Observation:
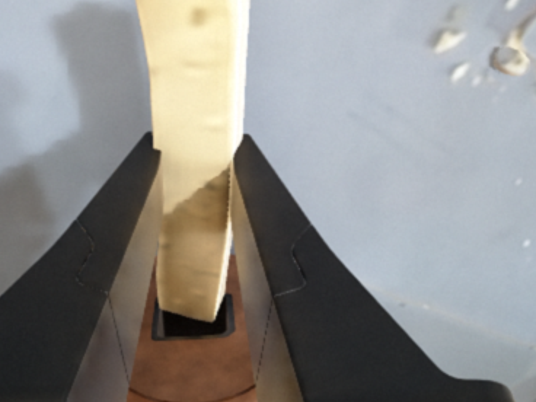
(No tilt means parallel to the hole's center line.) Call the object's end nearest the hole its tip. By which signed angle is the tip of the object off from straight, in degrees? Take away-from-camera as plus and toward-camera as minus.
+8.6°
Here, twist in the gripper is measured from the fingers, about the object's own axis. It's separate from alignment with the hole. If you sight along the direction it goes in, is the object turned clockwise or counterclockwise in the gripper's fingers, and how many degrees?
Clockwise, 17.0 degrees
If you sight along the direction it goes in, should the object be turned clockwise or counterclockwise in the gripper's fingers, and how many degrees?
Counterclockwise, 17.0 degrees
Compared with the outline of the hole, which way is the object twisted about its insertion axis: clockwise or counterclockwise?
It's twisted clockwise.
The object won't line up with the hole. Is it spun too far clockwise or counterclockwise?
It's spun 19.6° too far clockwise.
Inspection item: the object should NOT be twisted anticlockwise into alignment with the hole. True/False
False
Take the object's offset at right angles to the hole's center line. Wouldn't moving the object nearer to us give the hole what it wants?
Yes
